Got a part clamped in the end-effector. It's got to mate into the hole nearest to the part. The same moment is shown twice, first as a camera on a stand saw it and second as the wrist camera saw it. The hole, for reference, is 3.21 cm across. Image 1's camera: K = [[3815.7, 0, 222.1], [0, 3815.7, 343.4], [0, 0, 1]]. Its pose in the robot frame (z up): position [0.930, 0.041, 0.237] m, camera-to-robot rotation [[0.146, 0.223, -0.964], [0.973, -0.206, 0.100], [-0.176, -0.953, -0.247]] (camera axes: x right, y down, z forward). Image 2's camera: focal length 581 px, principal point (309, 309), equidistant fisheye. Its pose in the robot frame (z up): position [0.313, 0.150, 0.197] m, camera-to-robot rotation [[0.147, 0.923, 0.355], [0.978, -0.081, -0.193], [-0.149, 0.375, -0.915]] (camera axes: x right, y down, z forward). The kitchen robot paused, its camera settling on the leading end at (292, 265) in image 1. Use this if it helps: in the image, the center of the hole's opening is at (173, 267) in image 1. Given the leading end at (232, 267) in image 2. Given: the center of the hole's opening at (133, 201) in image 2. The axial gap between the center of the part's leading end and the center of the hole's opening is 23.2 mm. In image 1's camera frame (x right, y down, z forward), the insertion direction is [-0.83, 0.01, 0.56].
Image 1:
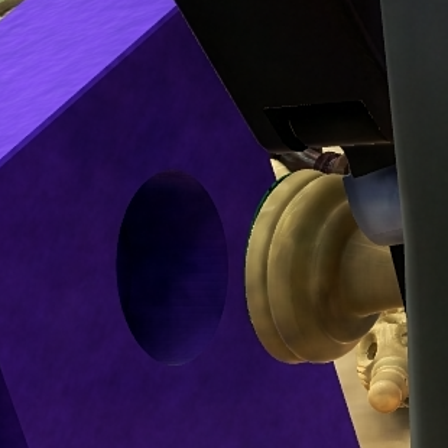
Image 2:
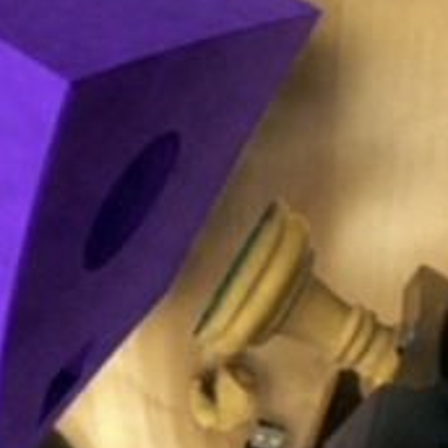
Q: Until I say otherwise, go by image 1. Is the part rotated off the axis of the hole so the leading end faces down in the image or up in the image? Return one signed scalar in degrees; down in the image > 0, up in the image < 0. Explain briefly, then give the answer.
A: Leading end at (292, 265)
10 mm back along its center line: (347, 270)
If it were straight, that would be at (346, 264)
The difference has a component of 5.7 px down in the image
At about 6.33 px/mm, that's 5.7 / 6.33 = 0.9 mm
Its tail end leans asin(0.9 / 10) = 5° that way, so its leading end points up in the image
Answer: -5
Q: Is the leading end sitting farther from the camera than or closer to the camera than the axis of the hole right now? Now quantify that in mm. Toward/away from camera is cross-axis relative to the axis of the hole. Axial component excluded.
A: 0.0 mm
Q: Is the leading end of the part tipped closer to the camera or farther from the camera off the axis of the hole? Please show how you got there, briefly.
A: Leading end at (292, 265)
10 mm back along its center line: (347, 270)
If it were straight, that would be at (346, 264)
The difference has a component of 1.1 px farther from the camera
At about 3.37 px/mm, that's 1.1 / 3.37 = 0.3 mm
Its tail end leans asin(0.3 / 10) = 2° that way, so its leading end points closer to the camera
Answer: closer
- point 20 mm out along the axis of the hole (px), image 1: (276, 264)
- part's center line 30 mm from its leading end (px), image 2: (364, 345)
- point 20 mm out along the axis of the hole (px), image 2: (218, 258)
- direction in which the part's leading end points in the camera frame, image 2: [-0.85, -0.50, -0.17]
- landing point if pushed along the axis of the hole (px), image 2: (133, 201)
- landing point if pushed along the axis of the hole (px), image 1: (173, 268)
